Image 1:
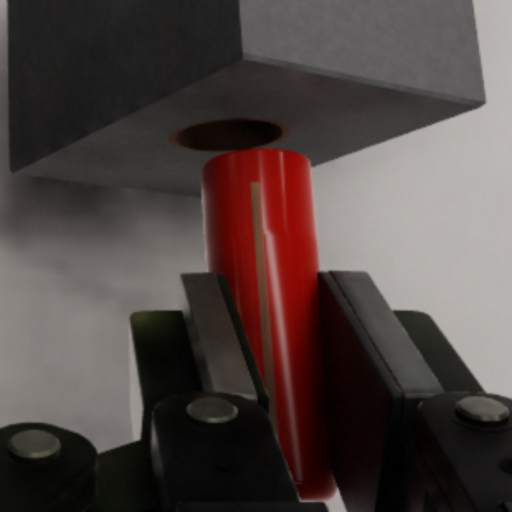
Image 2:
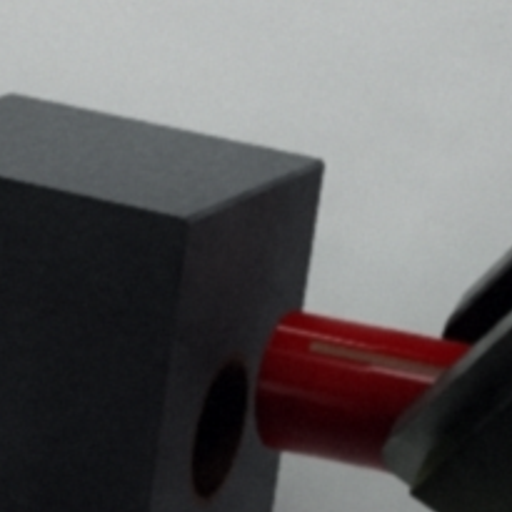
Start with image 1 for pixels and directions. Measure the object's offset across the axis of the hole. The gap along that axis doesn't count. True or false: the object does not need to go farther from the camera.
False
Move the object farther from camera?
Yes
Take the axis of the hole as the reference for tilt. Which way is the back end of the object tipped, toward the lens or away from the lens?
Toward the lens
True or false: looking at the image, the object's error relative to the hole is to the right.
True
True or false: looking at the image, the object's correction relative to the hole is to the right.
False
